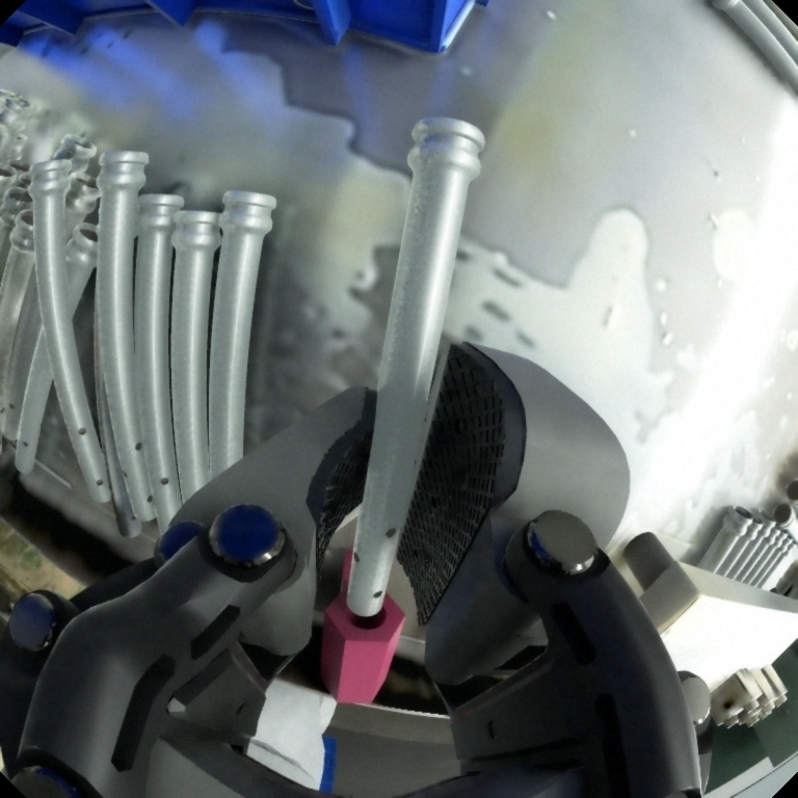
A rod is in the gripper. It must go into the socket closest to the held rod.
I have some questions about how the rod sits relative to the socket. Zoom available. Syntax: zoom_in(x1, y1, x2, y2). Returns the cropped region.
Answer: zoom_in(290, 500, 440, 650)
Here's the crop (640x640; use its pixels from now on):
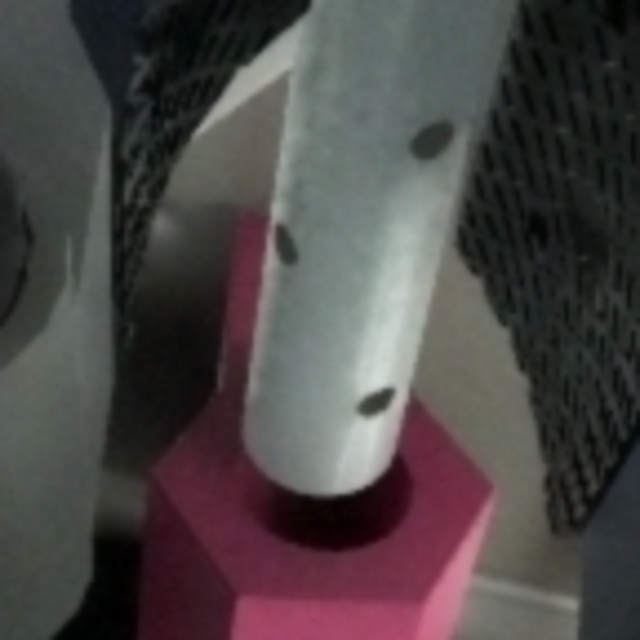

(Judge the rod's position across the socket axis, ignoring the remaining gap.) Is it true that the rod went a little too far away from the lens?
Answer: Yes

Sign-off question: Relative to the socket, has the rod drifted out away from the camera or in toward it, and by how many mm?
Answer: Out away from the camera, 2.0 mm

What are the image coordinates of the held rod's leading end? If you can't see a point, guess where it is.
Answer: (318, 440)

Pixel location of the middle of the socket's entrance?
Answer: (324, 481)

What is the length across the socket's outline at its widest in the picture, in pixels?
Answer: 179 px

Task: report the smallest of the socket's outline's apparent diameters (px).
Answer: 133 px

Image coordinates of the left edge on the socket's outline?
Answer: (236, 464)

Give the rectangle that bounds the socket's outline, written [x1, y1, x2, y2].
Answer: [235, 416, 413, 550]

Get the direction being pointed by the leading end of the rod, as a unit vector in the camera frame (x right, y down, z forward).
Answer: [-0.17, 0.93, 0.34]

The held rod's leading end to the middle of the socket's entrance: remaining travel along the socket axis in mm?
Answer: 2.3 mm

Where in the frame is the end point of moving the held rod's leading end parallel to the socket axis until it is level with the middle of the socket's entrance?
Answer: (314, 459)

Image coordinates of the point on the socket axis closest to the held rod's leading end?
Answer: (328, 463)
